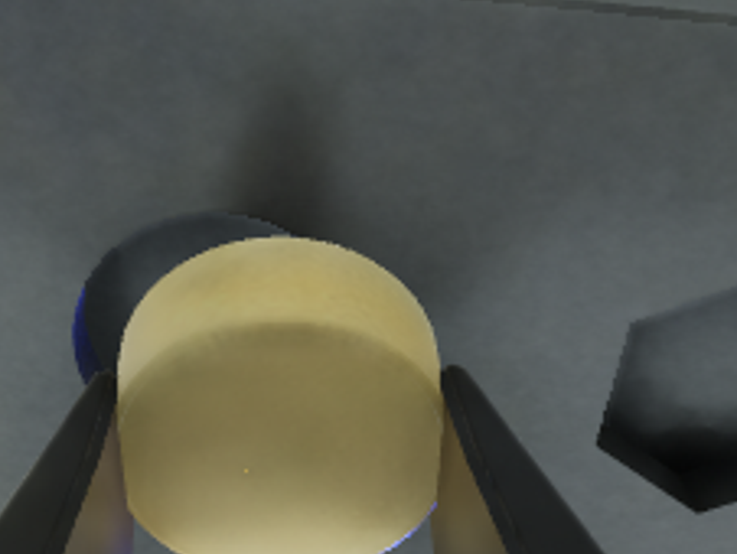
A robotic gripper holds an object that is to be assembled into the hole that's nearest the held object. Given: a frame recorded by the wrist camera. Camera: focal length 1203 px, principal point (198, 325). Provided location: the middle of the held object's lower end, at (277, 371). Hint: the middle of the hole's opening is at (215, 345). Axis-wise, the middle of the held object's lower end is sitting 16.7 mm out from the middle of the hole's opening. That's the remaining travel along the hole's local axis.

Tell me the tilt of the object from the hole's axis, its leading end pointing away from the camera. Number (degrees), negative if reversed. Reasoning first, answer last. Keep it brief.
Leading end at (277, 371)
10 mm back along its center line: (278, 435)
If it were straight, that would be at (276, 425)
The difference has a component of 10.7 px away from the camera
At about 8.93 px/mm, that's 10.7 / 8.93 = 1.2 mm
Its rear end leans asin(1.2 / 10) = 7° that way, so its leading end points towards the camera
So: -7
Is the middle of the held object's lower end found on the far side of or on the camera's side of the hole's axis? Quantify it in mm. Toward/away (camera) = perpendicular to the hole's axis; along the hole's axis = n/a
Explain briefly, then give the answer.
Leading end at (277, 371), hole at (215, 345)
Gap along the axis ≈ 16.7 mm
Pushed straight in, it lands at (278, 296)
Its miss has a component of 52.5 px towards the camera
Scale that way ≈ 7.69 px/mm
Offset = 52.5 / 7.69 = 6.8 mm
So: camera's side, 6.8 mm
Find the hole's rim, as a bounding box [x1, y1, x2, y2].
[72, 213, 358, 463]
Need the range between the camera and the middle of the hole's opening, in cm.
14.0 cm
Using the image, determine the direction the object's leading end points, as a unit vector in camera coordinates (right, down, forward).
[0.04, -0.58, 0.82]
